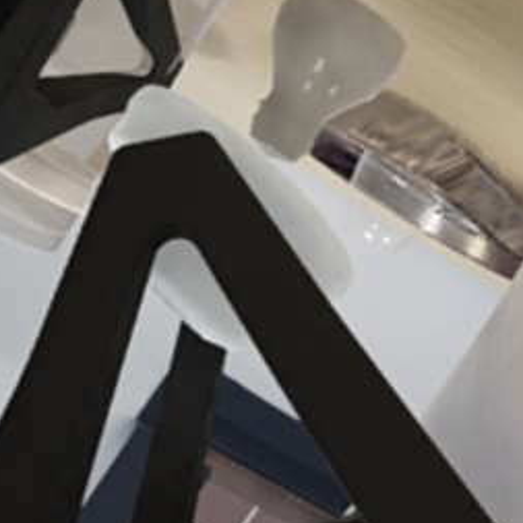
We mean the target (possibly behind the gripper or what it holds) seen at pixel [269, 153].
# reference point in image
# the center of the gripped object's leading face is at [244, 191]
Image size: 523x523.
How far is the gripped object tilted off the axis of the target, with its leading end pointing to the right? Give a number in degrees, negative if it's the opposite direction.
+11

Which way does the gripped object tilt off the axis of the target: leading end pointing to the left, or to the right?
right

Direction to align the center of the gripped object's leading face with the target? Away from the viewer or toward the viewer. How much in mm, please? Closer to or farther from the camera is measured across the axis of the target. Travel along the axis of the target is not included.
Can't tell exactly from this view: somewhere between 6.0 mm toward and 16.0 mm away. I'd look again from closer, or from another side.

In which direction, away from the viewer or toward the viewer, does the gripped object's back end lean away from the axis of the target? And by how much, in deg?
14 deg toward

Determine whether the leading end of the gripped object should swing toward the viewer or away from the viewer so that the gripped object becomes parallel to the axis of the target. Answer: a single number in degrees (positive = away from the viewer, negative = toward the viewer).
-14
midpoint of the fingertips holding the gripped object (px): [202, 208]
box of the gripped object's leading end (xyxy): [141, 82, 358, 288]
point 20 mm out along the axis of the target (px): [211, 246]
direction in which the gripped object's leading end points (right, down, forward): [0.68, -0.69, 0.26]
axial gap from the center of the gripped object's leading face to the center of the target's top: 8.3 mm
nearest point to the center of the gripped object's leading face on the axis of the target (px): [245, 192]
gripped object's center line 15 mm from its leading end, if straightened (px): [200, 262]
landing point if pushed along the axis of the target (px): [269, 151]
